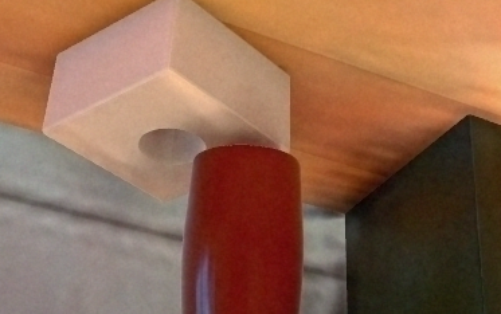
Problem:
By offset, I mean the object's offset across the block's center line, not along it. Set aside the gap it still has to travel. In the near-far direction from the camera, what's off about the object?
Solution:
It's too near the camera.
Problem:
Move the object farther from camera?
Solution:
Yes
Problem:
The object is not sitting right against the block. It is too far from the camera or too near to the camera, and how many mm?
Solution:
Too near to the camera, by 4.6 mm.
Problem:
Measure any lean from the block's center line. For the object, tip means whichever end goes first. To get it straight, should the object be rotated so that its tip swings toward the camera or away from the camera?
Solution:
Away from the camera
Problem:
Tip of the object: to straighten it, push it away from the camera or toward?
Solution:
Away
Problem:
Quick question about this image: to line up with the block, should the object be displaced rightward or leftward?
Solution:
It should be displaced leftward.
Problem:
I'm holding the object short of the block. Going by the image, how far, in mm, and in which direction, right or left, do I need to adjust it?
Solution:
13.2 mm, left
